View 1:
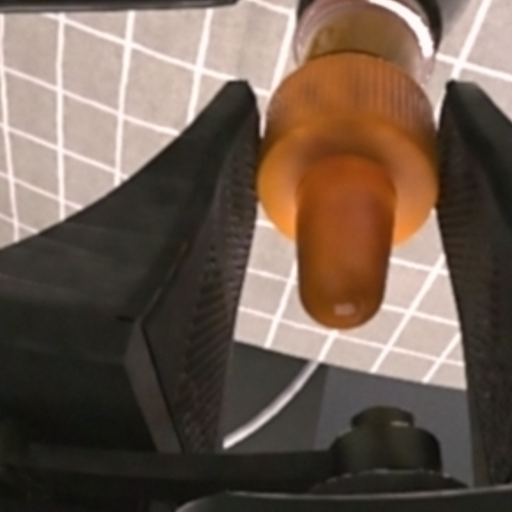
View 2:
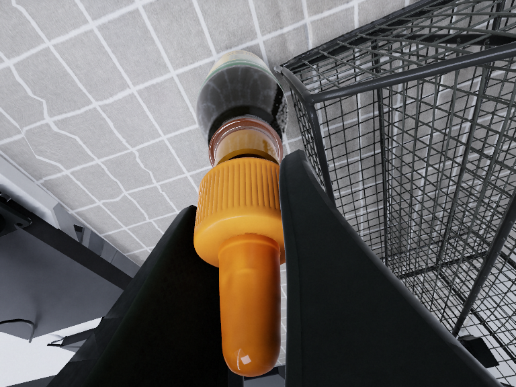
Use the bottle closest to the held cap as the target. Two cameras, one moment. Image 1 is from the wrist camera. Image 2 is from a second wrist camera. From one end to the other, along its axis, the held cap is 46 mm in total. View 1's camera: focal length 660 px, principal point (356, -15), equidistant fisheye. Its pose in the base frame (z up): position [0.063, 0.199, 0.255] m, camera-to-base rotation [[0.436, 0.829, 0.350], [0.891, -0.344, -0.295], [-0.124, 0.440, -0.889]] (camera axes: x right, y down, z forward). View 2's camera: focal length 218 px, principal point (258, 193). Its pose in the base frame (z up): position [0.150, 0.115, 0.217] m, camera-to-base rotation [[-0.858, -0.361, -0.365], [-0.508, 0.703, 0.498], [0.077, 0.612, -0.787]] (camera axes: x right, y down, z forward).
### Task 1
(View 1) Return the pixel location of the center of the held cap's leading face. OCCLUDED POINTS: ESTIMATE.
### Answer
(349, 129)

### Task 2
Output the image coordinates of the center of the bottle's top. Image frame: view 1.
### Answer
(352, 103)

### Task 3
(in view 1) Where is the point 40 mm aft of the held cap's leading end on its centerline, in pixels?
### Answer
(340, 285)

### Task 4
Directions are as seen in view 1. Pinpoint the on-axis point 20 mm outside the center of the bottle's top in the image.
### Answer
(337, 171)

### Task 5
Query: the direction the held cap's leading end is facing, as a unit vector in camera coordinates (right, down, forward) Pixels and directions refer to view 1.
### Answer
[0.02, -0.34, 0.94]

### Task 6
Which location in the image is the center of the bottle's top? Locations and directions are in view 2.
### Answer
(248, 180)

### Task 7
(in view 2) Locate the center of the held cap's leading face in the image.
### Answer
(248, 195)

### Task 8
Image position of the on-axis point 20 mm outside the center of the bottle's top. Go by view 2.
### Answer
(251, 219)

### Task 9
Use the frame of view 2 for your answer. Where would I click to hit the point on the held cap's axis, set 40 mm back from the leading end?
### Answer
(252, 337)

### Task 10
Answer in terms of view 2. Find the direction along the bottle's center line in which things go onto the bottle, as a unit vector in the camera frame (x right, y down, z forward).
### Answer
[-0.08, -0.61, 0.79]

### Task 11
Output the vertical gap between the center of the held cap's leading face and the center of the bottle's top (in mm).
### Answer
8 mm

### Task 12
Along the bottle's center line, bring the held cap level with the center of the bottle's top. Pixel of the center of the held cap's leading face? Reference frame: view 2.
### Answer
(247, 181)

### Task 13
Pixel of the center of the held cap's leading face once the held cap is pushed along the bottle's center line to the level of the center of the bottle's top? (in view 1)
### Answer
(355, 103)

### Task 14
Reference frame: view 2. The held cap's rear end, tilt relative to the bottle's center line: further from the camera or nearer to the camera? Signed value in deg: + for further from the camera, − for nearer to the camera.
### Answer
8.2

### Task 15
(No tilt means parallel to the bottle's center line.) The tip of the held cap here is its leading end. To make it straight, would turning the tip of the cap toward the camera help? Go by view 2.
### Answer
No

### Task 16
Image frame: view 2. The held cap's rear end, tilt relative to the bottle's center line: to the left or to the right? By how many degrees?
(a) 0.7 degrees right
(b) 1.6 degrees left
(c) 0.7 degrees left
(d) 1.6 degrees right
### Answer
b

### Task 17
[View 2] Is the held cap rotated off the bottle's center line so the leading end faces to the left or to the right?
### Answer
Right

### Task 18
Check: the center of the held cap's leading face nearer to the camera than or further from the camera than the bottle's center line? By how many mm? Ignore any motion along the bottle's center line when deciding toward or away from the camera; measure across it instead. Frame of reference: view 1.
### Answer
0 mm
